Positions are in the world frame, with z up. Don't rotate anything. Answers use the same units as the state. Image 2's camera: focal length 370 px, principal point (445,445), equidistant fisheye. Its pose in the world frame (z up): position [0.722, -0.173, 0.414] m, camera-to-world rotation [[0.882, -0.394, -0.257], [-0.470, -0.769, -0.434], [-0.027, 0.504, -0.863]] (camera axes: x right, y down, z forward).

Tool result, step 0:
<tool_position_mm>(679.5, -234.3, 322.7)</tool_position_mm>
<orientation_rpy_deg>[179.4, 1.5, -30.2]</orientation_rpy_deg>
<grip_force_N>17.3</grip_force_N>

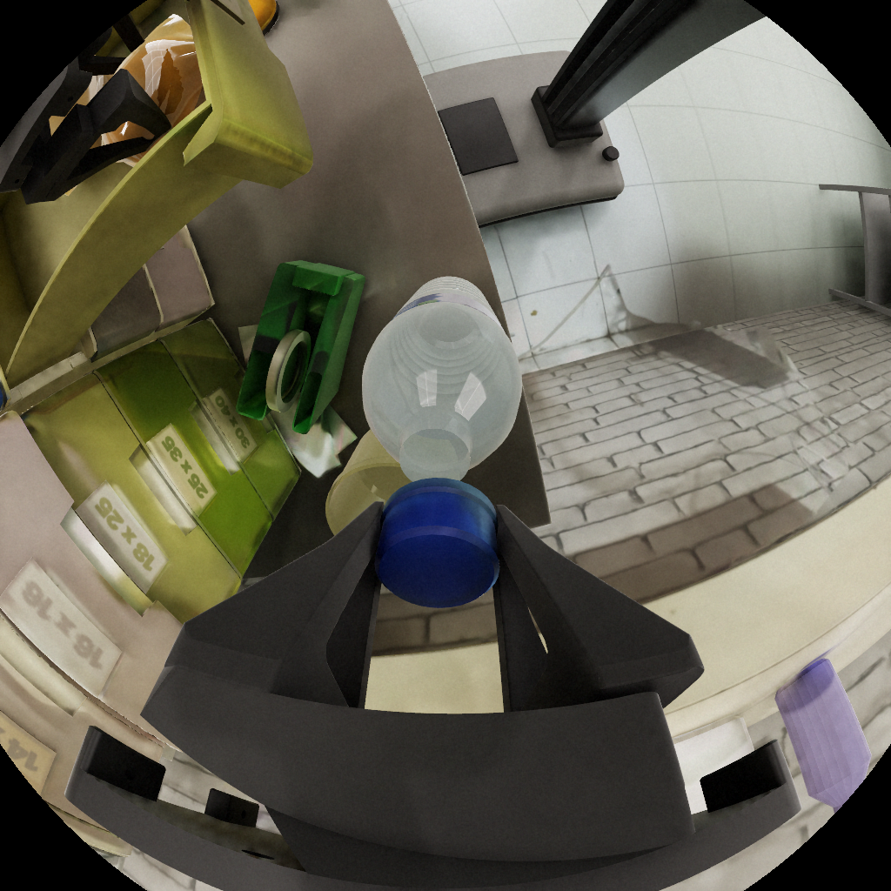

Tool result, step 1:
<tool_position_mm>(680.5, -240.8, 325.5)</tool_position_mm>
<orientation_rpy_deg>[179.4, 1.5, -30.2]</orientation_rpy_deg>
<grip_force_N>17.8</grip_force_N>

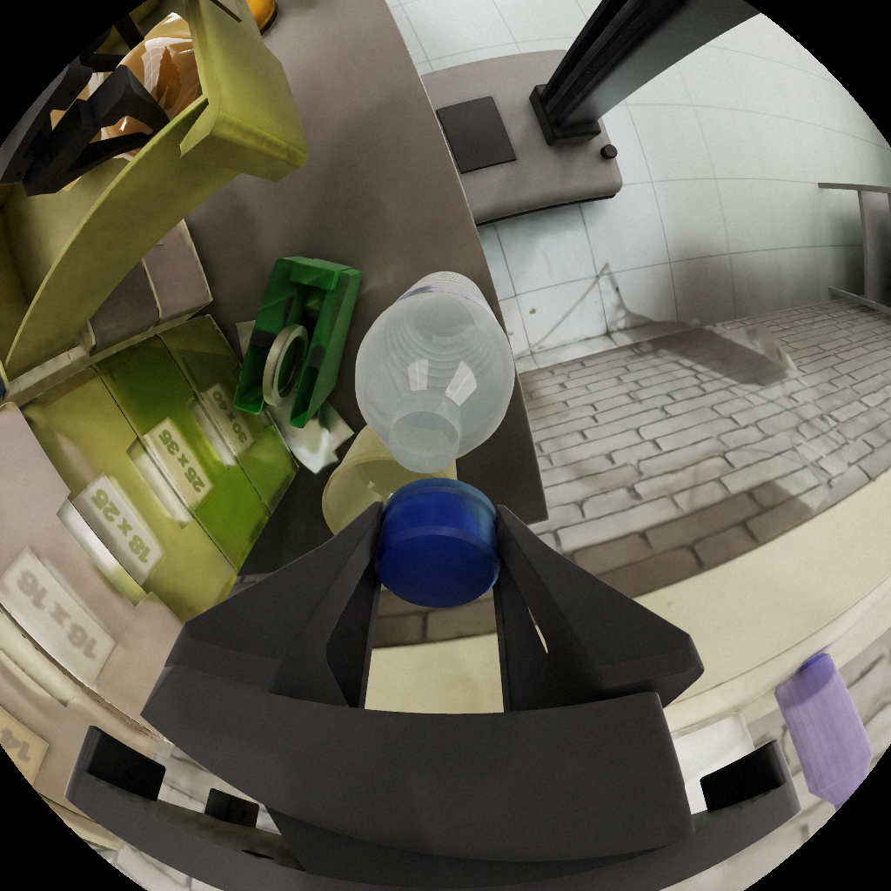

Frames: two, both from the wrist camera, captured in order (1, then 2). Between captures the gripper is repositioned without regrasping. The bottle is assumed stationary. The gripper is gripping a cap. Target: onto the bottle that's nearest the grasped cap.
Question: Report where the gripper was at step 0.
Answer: (679.5, -234.3, 322.7)

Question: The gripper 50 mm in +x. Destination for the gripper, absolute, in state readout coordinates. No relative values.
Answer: (730.5, -240.8, 325.5)

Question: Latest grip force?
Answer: 17.8 N
